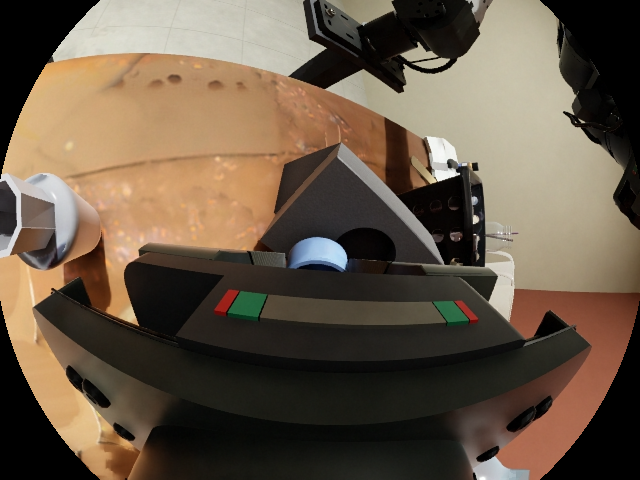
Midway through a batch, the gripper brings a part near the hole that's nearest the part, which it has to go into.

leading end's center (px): (317, 259)
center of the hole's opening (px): (363, 255)
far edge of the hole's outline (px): (359, 279)
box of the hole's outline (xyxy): [331, 227, 396, 279]
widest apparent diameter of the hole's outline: 64 px
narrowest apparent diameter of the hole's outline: 52 px
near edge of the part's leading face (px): (318, 235)
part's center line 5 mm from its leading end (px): (317, 265)
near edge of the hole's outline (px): (368, 227)
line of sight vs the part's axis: 41 degrees
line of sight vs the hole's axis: 38 degrees
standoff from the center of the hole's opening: 2.4 mm
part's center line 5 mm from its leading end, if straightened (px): (316, 265)
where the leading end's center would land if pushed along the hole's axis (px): (318, 256)

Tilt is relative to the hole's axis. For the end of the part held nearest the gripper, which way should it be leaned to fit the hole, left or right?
left

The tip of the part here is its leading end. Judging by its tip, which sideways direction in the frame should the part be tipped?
Right

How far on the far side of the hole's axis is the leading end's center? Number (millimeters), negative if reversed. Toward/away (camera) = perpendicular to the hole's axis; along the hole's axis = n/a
+3.8
